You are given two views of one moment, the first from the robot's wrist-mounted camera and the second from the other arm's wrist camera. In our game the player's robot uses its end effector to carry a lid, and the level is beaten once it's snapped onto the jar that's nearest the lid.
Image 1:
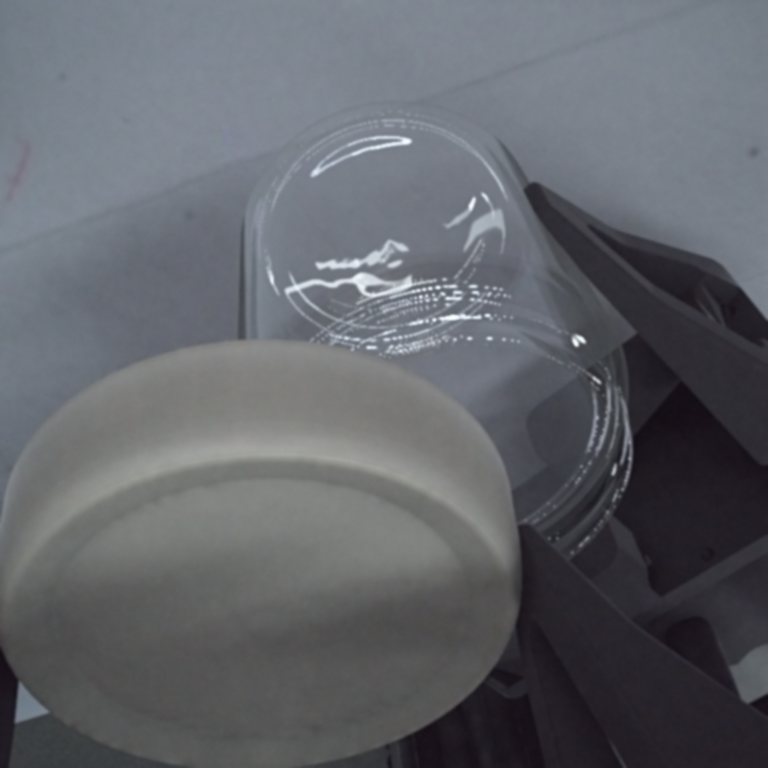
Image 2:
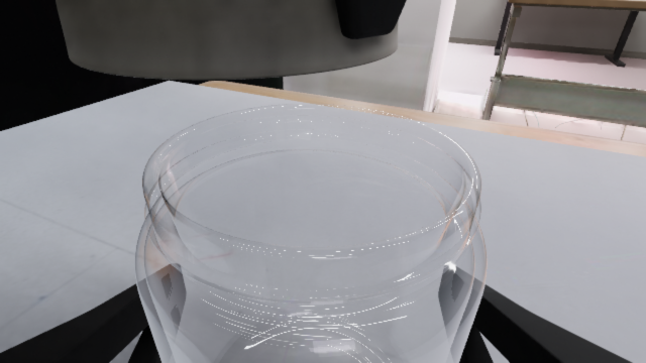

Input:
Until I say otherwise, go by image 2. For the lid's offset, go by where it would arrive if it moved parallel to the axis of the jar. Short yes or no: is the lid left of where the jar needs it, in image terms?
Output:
Yes

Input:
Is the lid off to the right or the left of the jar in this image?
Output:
The left

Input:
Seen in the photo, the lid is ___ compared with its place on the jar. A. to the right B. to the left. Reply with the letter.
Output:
B

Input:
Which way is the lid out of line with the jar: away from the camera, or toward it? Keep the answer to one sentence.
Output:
It is out of line away from the camera.

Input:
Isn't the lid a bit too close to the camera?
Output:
No

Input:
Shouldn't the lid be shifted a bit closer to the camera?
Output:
Yes
